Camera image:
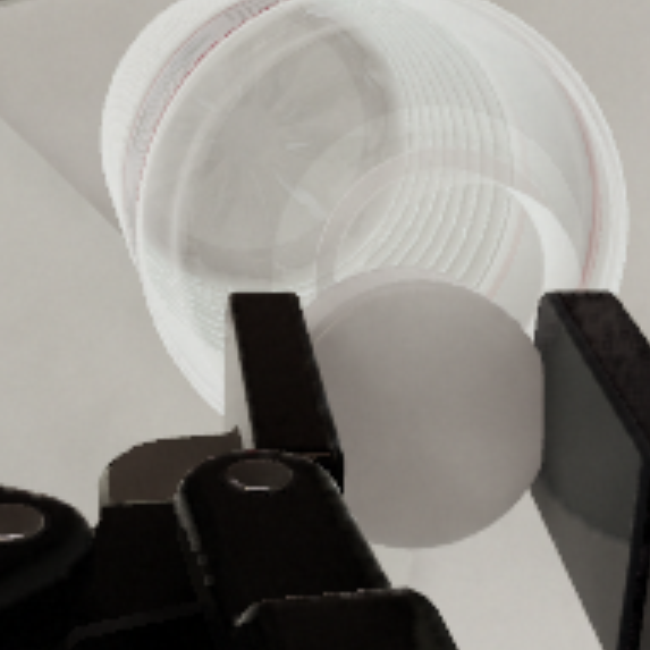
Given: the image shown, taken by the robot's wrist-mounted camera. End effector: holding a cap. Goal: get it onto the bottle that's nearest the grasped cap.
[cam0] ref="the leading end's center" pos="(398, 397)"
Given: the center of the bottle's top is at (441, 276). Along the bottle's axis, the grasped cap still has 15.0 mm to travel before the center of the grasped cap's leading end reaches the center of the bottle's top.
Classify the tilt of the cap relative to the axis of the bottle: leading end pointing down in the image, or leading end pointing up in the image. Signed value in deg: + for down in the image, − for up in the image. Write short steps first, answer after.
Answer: Leading end at (398, 397)
10 mm back along its center line: (413, 413)
If it were straight, that would be at (419, 422)
The difference has a component of 8.6 px up in the image
At about 9.79 px/mm, that's 8.6 / 9.79 = 0.9 mm
Its rear end leans asin(0.9 / 10) = 5° that way, so its leading end points down in the image
Answer: 5
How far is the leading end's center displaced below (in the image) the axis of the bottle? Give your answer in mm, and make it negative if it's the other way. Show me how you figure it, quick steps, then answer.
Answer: Leading end at (398, 397), bottle at (441, 276)
Gap along the axis ≈ 15.0 mm
Pushed straight on, it lands at (370, 365)
Its miss has a component of 87.5 px down in the image
Scale that way ≈ 8.72 px/mm
Offset = 87.5 / 8.72 = 10.0 mm
Answer: 10.0
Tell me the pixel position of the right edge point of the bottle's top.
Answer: (568, 274)
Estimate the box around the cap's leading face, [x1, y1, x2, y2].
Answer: [267, 266, 527, 525]
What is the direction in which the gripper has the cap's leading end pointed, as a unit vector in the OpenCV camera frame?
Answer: [-0.03, -0.17, 0.99]
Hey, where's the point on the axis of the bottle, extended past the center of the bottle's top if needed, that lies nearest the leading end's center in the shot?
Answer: (476, 301)
